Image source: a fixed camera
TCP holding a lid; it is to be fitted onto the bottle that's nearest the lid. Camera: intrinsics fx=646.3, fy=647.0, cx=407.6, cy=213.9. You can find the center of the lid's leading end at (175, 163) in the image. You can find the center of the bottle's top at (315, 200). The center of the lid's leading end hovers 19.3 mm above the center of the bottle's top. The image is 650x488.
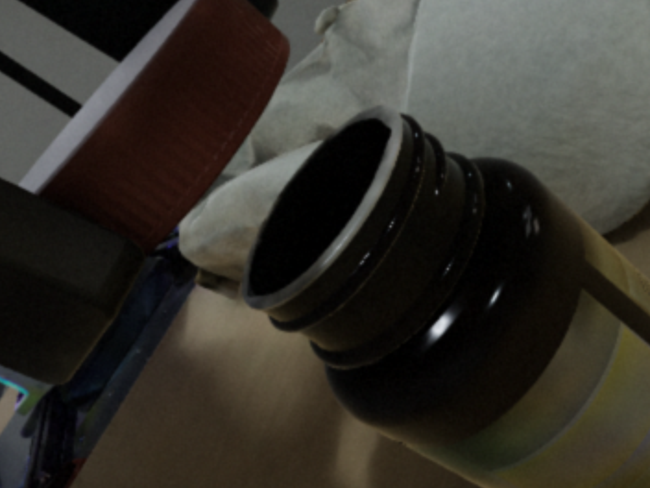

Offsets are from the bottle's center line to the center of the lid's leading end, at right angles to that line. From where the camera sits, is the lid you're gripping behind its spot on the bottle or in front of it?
In front
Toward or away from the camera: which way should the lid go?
Away from the camera
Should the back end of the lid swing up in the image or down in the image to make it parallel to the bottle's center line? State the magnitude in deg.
down, 3°
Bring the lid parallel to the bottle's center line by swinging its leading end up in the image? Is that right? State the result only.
yes
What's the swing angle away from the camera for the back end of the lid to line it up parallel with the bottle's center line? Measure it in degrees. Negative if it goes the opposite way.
3
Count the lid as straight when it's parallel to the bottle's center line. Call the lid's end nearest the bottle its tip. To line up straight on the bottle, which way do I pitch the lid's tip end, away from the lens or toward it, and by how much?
Toward the lens, 3°
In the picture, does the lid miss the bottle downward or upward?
It misses downward in the picture.
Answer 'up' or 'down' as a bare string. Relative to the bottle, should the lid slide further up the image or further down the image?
up
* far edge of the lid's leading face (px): (156, 144)
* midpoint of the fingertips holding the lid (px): (194, 172)
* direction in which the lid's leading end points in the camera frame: [0.66, 0.58, 0.48]
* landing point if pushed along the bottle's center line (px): (299, 246)
